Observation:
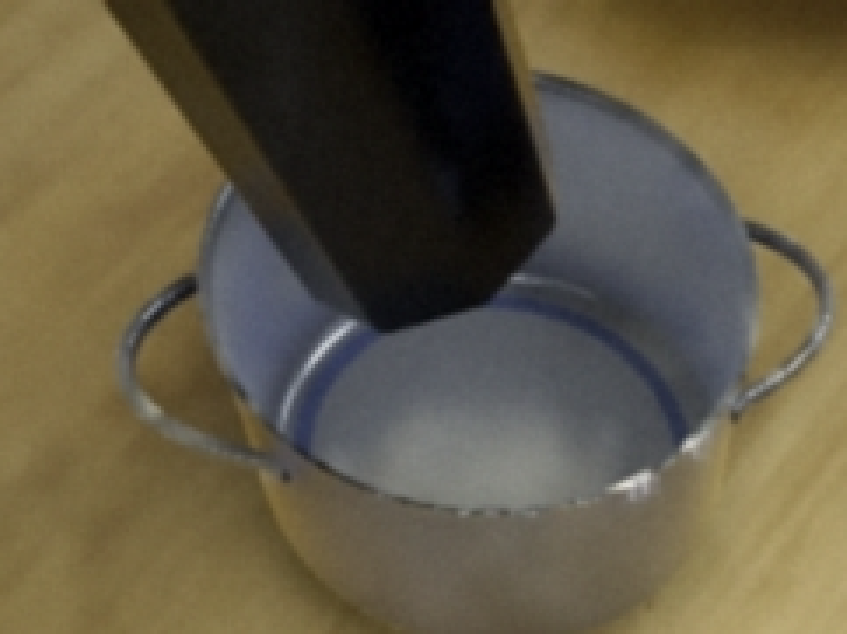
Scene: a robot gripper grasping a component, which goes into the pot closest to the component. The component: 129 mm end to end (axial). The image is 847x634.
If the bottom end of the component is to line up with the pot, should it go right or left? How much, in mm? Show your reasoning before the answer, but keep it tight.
Lower end at (432, 226), pot at (485, 276)
Gap along the axis ≈ 12.5 mm
Pushed straight in, it lands at (437, 276)
Its miss has a component of 47.5 px left
Scale that way ≈ 4.85 px/mm
Offset = 47.5 / 4.85 = 9.8 mm
So: Right, 9.8 mm
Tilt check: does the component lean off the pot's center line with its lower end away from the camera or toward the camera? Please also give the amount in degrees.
Toward, 5°
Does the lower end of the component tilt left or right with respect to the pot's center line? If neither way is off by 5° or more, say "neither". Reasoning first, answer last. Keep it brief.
Lower end at (432, 226)
30 mm back along its center line: (363, 79)
If it were straight, that would be at (417, 82)
The difference has a component of 55.0 px left
At about 5.73 px/mm, that's 55.0 / 5.73 = 9.6 mm
Its rear end leans asin(9.6 / 30) = 19° that way, so its lower end points right
So: Right
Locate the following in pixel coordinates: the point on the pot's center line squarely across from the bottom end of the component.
(482, 225)
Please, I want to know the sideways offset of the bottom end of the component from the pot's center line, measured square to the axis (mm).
9.8 mm
